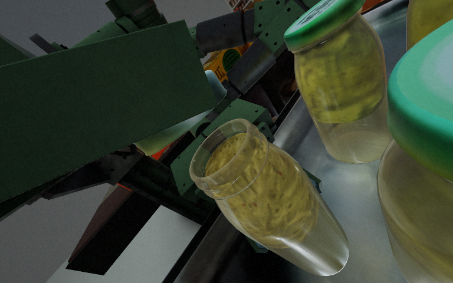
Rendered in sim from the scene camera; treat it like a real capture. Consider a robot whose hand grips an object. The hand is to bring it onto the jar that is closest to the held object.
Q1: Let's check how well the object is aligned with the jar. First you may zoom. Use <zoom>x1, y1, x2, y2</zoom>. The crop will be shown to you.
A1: <zoom>120, 50, 300, 230</zoom>
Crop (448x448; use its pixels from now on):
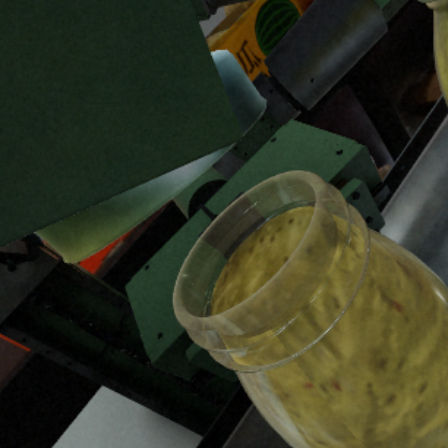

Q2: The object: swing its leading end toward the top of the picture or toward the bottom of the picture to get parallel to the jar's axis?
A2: Up

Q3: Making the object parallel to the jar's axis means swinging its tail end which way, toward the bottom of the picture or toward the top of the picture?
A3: Down

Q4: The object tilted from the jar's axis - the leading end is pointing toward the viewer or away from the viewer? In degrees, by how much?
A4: 4° toward

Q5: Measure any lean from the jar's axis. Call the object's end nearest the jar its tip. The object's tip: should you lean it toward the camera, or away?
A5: away

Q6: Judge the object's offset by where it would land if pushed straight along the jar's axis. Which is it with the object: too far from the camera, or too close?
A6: Too far from the camera, 7.1 mm.

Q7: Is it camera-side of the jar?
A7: No.

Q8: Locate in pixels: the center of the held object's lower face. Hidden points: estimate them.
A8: (169, 177)

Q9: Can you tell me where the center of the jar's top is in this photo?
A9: (241, 238)

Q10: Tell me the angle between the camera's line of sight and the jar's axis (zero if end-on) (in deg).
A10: 64

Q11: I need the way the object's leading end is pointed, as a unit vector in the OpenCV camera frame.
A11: [0.57, 0.73, 0.38]

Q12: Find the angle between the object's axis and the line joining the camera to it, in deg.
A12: 84

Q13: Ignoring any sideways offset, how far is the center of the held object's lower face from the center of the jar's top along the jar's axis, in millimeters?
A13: 19.3 mm

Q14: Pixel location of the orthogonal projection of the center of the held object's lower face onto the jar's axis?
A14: (177, 178)

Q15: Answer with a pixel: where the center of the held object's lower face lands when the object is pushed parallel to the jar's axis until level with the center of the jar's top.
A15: (229, 233)
